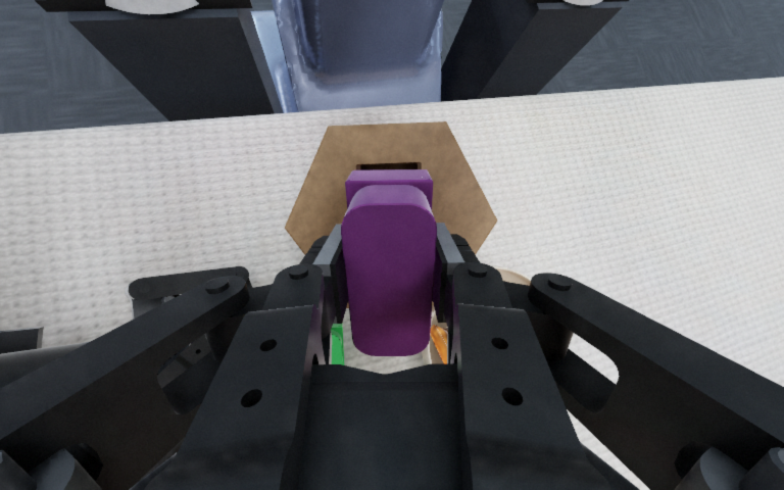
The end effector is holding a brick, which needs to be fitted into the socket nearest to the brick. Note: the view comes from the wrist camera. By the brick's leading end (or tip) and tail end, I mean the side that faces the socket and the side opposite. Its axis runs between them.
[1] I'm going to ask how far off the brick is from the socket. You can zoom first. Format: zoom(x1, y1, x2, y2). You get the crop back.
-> zoom(290, 70, 520, 300)
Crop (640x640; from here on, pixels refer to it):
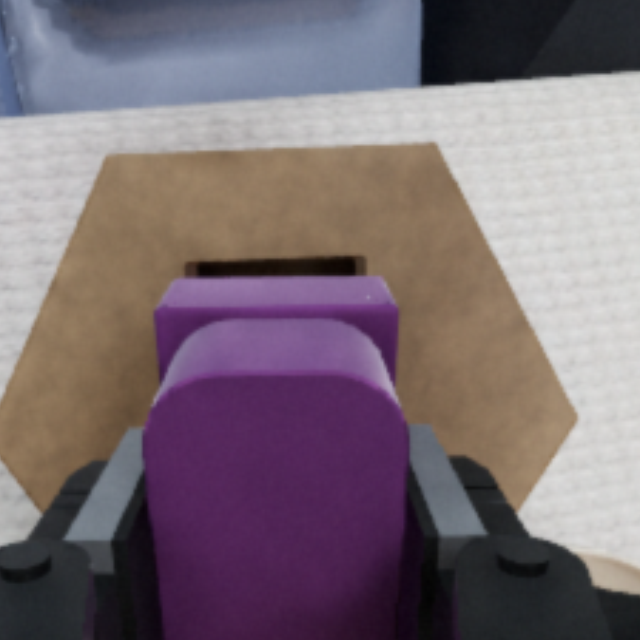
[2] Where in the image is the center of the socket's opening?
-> [280, 429]
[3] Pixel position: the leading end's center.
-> [281, 472]
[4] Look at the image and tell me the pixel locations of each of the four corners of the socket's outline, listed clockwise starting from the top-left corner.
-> [183, 261], [366, 255], [367, 577], [205, 582]
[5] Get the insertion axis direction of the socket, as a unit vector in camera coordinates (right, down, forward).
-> [0.00, -0.29, 0.96]
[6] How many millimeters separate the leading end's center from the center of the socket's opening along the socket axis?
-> Hard to tell when looking along the axis: probably 26 to 42 mm. A look from the side would help.
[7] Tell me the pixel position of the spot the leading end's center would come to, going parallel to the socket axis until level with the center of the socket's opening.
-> [281, 428]
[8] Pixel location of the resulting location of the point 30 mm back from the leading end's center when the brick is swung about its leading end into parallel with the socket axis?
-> [280, 536]
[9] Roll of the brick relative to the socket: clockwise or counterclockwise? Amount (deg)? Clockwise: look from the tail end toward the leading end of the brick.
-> Clockwise, 1°
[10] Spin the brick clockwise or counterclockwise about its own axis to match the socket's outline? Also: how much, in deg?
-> Counterclockwise, 1°
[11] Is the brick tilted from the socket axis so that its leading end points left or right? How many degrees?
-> 0°
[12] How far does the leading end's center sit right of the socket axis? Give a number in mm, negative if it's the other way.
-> 0.1
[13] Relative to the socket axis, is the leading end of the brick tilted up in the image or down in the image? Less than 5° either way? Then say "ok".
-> Up
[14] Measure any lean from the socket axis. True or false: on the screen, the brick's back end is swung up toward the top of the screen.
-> False
